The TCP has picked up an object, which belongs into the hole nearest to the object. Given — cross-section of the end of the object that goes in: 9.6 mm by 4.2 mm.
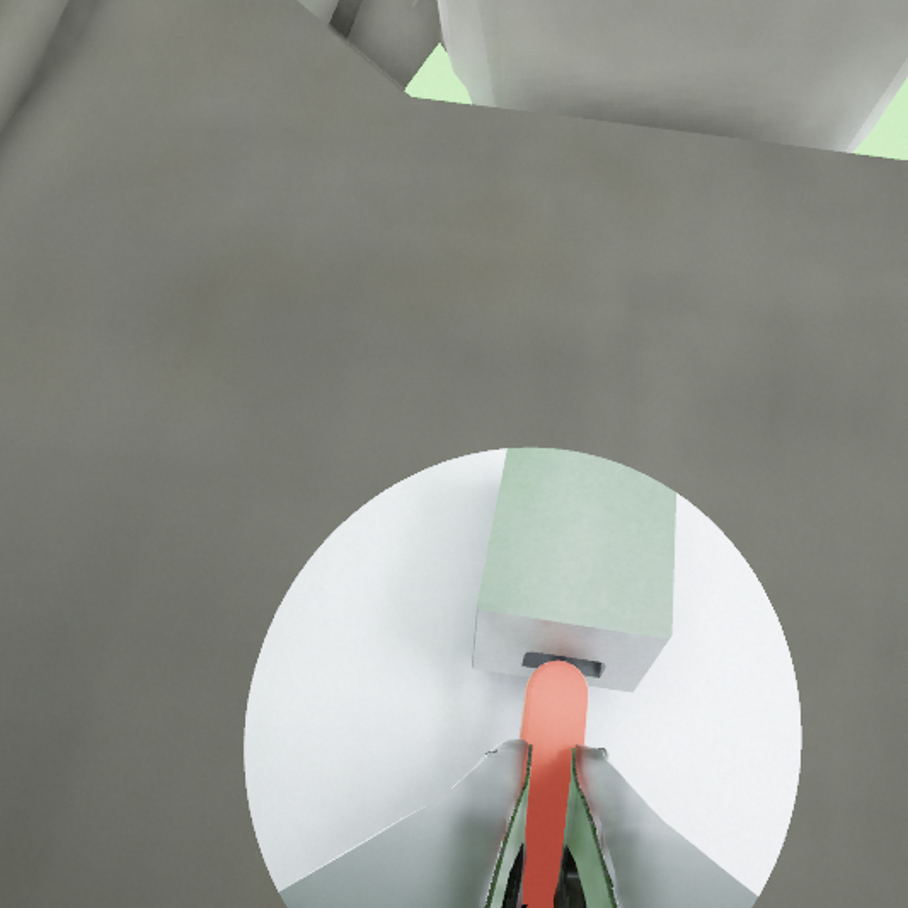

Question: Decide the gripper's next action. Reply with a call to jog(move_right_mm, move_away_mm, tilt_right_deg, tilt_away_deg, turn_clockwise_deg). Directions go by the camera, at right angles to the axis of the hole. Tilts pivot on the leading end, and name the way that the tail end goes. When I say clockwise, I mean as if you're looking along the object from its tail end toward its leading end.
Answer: jog(0.7, 3.3, -2, -11, -1)

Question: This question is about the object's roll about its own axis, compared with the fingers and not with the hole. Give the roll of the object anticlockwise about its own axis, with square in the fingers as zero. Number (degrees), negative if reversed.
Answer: -5
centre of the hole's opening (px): (563, 664)
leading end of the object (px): (559, 661)
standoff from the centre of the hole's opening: 1 mm
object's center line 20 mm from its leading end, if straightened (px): (542, 803)
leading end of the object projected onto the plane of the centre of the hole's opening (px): (560, 657)
